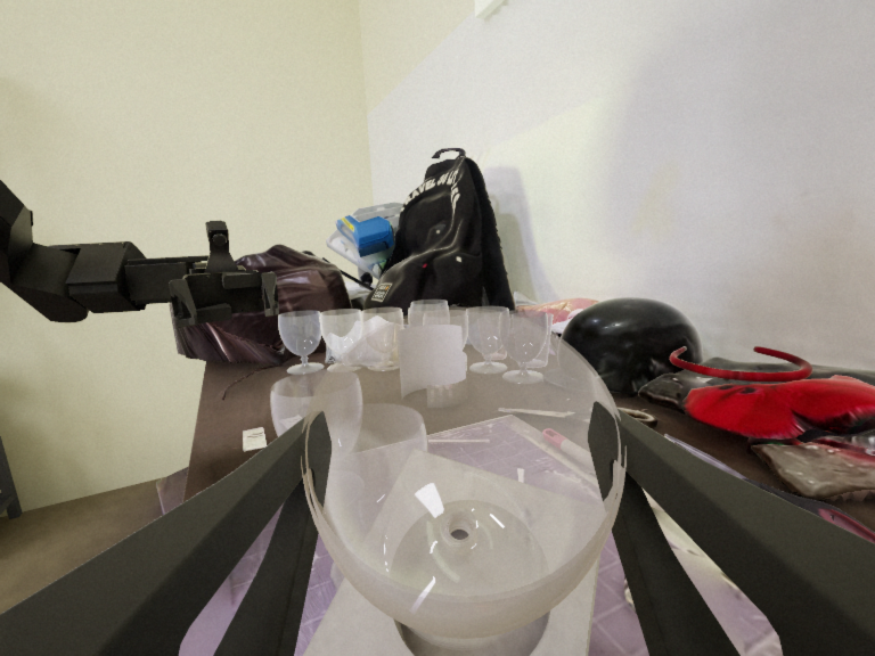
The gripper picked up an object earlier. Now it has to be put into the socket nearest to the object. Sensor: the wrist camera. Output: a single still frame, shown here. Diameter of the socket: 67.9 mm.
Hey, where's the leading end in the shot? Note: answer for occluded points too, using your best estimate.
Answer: (459, 548)

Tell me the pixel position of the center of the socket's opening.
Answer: (468, 577)

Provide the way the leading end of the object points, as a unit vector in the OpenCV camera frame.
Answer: [0.04, 0.68, 0.73]

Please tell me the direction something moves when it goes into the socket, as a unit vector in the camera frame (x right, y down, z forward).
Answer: [0.10, 0.77, 0.63]

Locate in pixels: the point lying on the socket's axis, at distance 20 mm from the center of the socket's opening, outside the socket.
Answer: (465, 557)

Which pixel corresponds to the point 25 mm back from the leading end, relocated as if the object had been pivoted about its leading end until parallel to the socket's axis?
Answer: (454, 520)

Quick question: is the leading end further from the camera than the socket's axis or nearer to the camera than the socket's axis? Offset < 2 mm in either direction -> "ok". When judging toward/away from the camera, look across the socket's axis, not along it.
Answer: Further

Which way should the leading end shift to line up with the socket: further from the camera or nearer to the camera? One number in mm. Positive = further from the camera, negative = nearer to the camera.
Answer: -7.1

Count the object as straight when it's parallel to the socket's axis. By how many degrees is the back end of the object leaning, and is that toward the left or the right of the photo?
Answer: 3°, toward the right.

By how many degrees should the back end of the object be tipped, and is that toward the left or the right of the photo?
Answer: 3°, toward the left.

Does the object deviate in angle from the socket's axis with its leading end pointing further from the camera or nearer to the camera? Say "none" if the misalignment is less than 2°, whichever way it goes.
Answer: Further

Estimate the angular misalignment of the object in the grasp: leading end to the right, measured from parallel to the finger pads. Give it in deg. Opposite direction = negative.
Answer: -1
